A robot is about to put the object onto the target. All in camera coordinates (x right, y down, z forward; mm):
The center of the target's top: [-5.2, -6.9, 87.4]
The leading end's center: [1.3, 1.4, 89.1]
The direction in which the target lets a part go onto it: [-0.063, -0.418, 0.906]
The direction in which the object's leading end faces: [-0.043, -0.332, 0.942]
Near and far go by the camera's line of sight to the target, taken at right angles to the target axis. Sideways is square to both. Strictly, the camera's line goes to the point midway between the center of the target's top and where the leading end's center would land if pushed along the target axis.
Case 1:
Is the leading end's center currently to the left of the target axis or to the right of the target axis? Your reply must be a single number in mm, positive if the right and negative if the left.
5.6

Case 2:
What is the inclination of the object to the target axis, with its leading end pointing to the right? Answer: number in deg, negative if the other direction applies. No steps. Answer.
1

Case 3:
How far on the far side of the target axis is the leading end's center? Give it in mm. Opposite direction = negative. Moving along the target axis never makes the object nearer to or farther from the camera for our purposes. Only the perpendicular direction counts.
8.8

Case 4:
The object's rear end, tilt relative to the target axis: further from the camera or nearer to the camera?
Nearer
